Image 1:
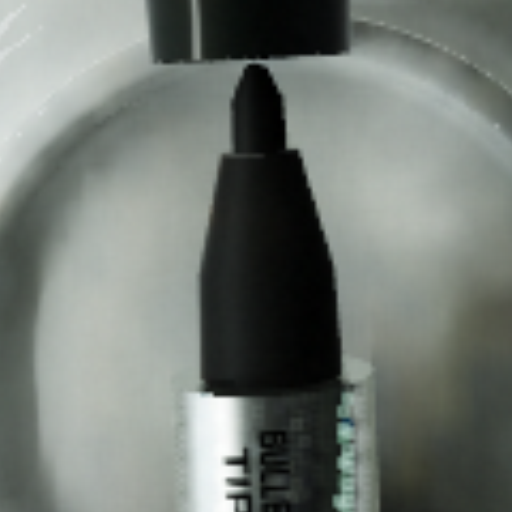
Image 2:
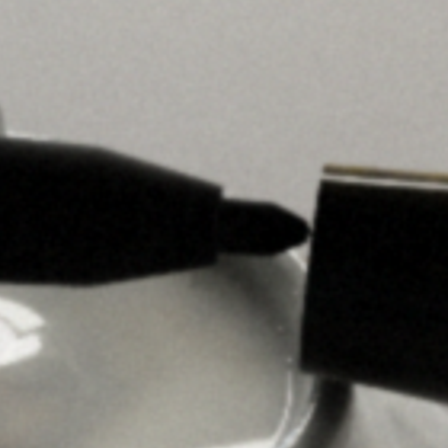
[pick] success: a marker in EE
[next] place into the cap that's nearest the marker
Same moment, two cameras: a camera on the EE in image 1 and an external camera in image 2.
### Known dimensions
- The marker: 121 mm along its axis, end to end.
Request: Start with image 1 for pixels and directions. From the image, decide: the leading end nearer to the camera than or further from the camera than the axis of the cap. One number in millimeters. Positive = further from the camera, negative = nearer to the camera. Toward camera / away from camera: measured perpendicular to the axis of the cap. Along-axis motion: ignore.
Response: -3.3
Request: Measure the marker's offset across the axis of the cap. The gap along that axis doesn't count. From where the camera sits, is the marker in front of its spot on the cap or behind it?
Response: in front
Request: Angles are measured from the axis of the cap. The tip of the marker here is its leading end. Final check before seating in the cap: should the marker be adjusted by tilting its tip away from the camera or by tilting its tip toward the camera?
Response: It should be adjusted by tilting its tip 2.9° away from the camera.
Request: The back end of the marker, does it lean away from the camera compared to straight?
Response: Yes
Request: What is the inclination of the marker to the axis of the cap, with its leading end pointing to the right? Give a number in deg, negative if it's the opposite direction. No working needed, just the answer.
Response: 0.0
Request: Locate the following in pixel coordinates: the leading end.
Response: (255, 62)
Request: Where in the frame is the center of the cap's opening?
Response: (251, 58)
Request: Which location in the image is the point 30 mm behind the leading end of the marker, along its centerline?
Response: (275, 453)
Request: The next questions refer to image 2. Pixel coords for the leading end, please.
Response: (311, 232)
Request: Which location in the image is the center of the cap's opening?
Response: (312, 268)
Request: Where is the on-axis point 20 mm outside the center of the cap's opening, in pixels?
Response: (42, 236)
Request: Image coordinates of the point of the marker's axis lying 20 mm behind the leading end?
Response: (39, 212)
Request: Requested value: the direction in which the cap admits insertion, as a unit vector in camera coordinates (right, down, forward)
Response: [0.99, 0.11, -0.07]
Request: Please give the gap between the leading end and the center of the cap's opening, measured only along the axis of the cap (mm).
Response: 0.3 mm
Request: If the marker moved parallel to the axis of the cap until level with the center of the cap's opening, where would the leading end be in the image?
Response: (315, 232)
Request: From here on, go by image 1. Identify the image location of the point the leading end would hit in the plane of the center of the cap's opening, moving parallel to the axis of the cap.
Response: (254, 58)
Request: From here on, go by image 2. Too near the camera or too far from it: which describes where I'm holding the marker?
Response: Too near the camera.
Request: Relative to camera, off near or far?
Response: Near
